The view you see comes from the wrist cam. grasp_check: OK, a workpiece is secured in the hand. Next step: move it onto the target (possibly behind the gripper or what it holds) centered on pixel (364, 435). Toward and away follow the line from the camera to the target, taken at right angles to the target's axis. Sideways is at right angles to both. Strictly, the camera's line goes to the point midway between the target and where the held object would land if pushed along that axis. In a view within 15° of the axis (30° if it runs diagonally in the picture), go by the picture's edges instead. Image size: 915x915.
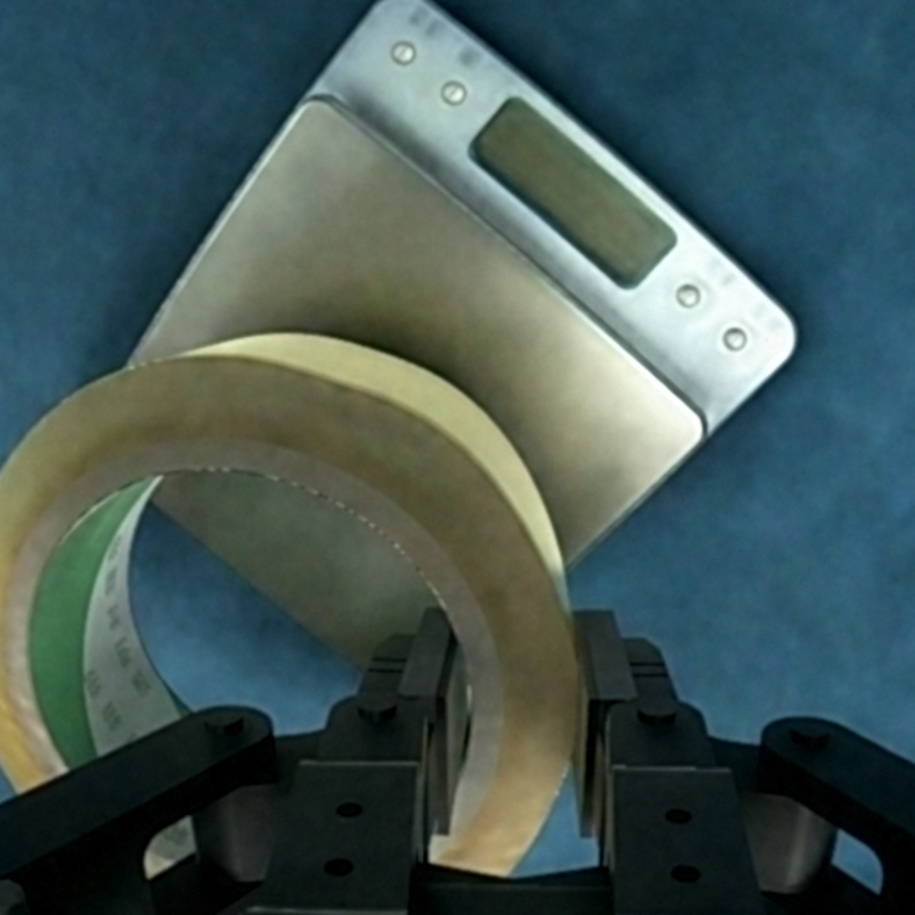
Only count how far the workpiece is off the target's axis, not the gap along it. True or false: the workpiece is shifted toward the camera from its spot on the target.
False
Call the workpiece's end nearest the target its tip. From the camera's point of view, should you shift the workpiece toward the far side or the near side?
The near side
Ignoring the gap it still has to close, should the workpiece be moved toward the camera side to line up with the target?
Yes
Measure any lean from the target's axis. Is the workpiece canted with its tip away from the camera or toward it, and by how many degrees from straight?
Tip away from the camera, 14°
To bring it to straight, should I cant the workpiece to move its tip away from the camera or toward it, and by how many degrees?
Tip toward the camera, 14°
